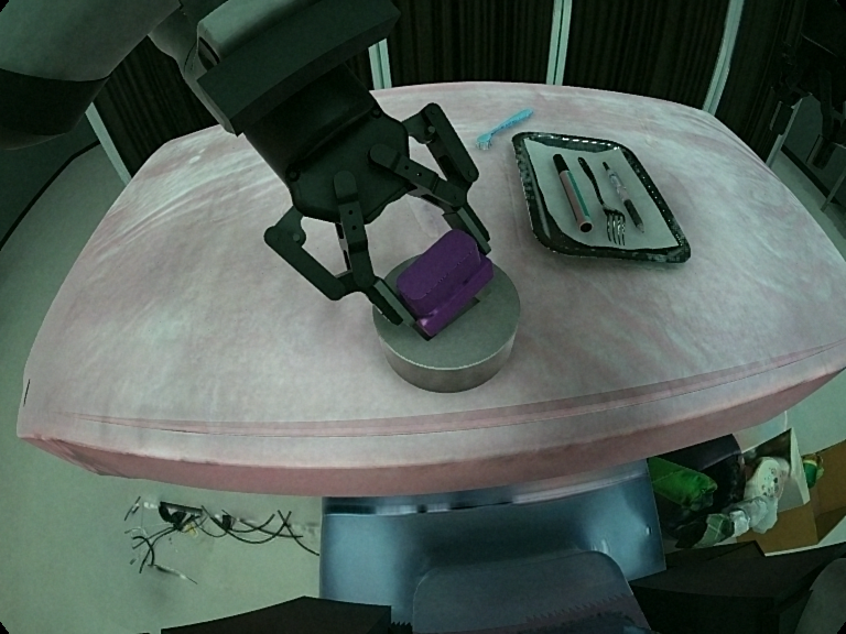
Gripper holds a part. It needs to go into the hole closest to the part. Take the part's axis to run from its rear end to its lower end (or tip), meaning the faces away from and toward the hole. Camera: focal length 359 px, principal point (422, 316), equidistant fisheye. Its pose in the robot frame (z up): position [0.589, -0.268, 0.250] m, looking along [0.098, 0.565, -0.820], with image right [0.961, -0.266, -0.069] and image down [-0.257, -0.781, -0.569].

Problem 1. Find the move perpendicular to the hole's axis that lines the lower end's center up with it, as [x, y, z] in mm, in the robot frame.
[-1.7, 1.4, 0.0]

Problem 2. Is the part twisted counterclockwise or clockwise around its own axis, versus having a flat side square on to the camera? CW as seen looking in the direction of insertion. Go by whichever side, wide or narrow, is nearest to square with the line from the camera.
Counterclockwise

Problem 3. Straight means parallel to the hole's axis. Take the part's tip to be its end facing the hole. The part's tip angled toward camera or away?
away

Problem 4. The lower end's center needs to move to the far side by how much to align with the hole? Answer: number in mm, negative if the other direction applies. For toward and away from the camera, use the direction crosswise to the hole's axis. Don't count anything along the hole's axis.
0.8

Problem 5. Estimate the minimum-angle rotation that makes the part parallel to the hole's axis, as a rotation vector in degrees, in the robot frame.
[-4, 13, 0]

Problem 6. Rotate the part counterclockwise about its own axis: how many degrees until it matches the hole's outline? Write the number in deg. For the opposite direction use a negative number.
0

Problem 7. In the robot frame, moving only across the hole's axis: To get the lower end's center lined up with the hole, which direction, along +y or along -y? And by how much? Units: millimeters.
+y, 1.4 mm

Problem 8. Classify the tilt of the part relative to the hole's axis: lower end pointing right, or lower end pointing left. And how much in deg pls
Right, 11°

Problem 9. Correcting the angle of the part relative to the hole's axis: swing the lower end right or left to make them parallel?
Left
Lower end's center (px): (448, 293)
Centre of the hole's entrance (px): (446, 302)
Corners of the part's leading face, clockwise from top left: (402, 310), (464, 253), (495, 275), (431, 337)
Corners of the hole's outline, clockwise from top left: (397, 313), (462, 267), (492, 291), (427, 342)
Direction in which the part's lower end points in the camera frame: [0.27, 0.44, 0.86]
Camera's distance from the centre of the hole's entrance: 26.3 cm
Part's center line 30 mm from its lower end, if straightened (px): (448, 263)
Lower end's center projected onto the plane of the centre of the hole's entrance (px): (449, 303)
